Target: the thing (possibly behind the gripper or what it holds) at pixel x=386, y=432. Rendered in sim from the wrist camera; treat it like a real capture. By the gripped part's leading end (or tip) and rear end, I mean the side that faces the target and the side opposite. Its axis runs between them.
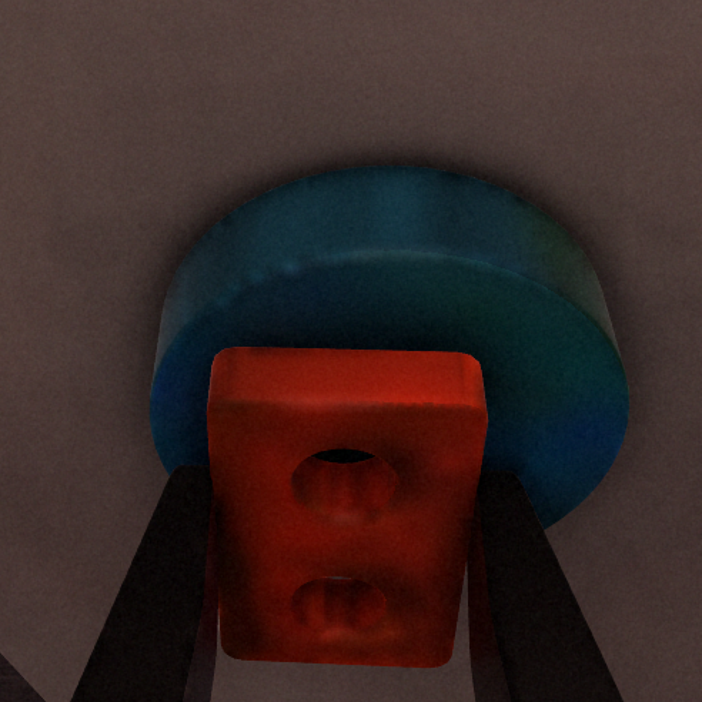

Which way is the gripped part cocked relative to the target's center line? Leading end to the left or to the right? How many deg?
0.9 degrees right

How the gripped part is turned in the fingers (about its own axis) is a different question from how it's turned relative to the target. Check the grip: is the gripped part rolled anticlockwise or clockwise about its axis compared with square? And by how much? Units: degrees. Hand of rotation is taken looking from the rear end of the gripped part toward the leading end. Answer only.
0.9 degrees clockwise

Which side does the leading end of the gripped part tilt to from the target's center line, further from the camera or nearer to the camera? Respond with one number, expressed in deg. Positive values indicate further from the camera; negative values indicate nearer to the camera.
0.0

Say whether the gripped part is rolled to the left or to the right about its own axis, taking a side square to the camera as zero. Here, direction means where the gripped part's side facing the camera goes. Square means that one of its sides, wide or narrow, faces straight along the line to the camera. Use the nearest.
Right

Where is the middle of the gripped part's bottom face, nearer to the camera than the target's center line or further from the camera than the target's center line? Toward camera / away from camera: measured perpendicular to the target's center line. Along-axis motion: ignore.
Further

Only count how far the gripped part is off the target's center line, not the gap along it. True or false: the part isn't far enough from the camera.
False

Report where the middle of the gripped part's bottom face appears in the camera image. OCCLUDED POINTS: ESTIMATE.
(340, 492)

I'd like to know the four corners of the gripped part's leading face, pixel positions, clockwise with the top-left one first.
(211, 342), (484, 349), (446, 615), (225, 606)

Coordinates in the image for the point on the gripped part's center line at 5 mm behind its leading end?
(340, 531)

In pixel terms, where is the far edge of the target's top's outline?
(389, 575)

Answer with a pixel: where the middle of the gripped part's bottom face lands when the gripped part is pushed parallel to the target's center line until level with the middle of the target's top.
(339, 449)
